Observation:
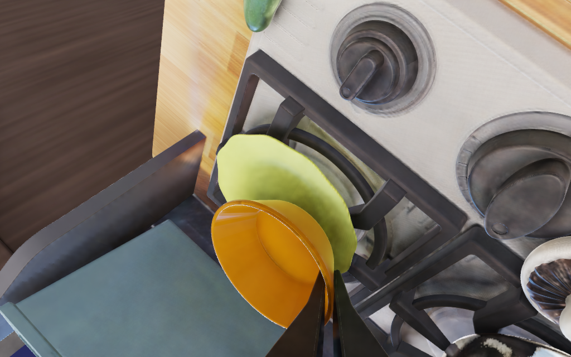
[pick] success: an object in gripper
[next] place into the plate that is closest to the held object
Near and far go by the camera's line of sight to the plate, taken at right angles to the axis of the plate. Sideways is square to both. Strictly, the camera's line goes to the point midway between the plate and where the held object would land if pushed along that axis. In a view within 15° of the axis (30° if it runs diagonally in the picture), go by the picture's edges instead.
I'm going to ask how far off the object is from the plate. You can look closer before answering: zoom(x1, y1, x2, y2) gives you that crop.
zoom(120, 57, 420, 357)
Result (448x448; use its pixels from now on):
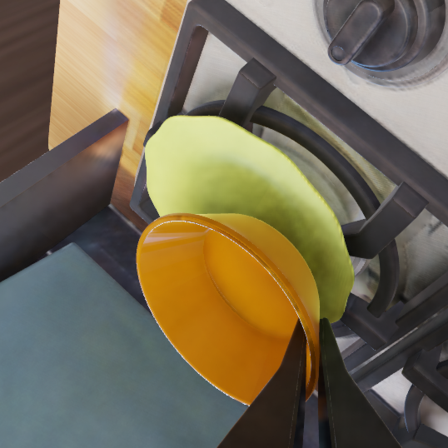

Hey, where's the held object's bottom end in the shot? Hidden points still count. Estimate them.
(260, 274)

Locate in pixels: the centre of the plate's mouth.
(236, 231)

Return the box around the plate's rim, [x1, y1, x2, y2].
[159, 142, 326, 311]

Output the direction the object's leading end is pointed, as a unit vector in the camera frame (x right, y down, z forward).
[0.59, -0.45, 0.67]

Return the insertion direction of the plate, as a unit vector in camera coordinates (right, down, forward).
[0.59, -0.52, 0.62]

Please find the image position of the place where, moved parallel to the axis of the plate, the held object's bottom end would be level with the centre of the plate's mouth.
(270, 264)

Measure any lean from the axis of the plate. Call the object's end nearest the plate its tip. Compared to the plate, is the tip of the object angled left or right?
Right.

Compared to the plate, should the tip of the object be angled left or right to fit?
Left.

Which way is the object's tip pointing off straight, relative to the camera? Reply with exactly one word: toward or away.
away

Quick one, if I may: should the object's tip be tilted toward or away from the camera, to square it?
Toward
